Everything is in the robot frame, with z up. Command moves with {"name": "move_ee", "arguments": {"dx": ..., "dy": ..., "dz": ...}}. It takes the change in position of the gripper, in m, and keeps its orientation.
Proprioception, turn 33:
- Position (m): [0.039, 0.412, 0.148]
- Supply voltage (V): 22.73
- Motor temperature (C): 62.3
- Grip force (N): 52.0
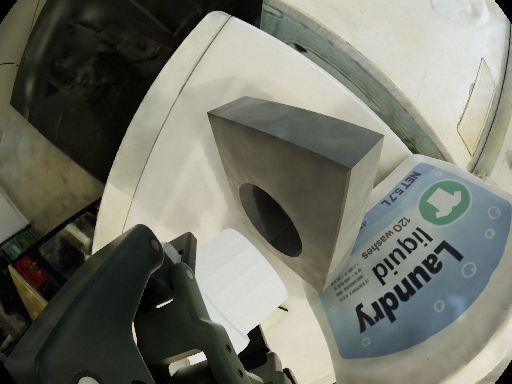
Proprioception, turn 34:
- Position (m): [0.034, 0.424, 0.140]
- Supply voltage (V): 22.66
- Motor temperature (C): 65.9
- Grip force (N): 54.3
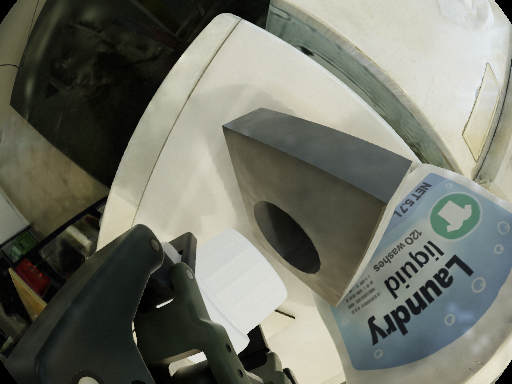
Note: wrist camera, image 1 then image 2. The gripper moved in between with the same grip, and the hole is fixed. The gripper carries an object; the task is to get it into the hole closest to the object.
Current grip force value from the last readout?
54.3 N
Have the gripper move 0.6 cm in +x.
{"name": "move_ee", "arguments": {"dx": 0.006, "dy": 0.000, "dz": 0.000}}
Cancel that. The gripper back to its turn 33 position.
{"name": "move_ee", "arguments": {"dx": 0.005, "dy": -0.012, "dz": 0.008}}
